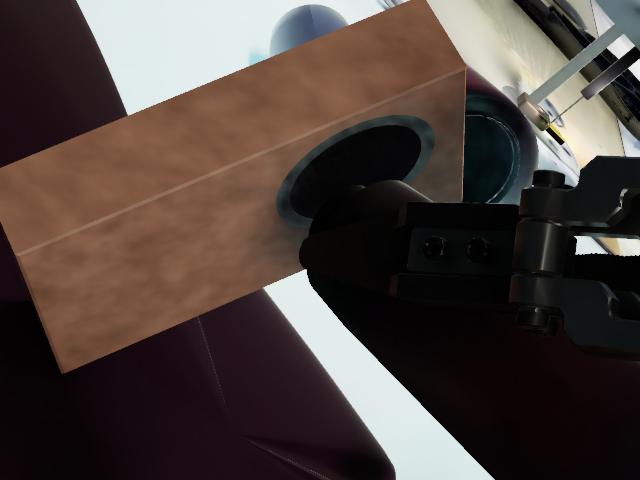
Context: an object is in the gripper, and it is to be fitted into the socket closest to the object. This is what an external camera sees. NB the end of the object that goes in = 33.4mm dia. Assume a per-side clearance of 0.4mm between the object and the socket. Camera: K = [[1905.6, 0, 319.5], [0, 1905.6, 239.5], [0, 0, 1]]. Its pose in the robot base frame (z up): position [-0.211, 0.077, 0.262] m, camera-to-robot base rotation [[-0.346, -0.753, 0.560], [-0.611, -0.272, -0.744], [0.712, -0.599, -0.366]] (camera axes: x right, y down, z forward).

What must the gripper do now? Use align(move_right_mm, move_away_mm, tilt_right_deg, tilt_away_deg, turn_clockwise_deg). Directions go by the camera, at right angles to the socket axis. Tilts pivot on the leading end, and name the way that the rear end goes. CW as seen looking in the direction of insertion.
align(8.6, 5.7, -16, 7, 0)

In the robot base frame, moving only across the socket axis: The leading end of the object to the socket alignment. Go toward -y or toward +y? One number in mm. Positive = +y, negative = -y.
-8.6

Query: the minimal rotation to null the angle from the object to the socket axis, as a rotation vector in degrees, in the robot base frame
[2, -17, 0]

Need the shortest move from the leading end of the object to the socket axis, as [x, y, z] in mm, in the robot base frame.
[1.1, -8.6, 5.7]

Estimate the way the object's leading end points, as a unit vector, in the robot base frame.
[0.95, 0.12, -0.30]

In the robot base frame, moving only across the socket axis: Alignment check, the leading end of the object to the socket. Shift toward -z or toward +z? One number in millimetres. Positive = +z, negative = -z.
5.7
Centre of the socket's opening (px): (356,173)
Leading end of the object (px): (338,217)
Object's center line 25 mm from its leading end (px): (407,279)
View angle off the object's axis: 56°
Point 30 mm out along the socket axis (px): (412,273)
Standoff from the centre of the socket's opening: 10.9 mm
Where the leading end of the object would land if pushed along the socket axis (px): (318,180)
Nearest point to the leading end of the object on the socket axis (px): (376,209)
